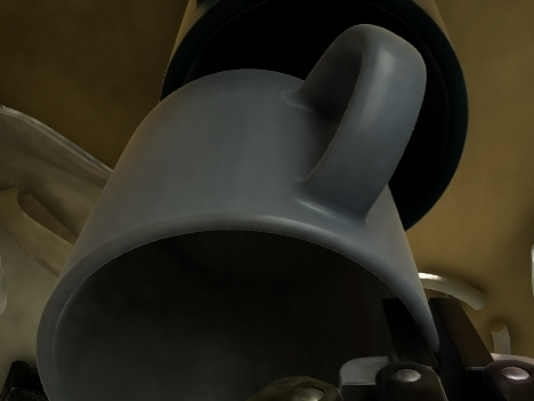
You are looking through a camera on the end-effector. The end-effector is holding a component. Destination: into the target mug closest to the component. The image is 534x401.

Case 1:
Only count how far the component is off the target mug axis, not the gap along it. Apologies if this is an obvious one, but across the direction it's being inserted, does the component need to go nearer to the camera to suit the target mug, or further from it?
nearer

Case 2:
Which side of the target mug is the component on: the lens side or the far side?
the far side

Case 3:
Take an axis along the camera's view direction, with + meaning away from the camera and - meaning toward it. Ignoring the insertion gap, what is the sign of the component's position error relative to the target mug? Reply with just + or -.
+

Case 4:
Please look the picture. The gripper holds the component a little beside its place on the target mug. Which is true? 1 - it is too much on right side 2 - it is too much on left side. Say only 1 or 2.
2
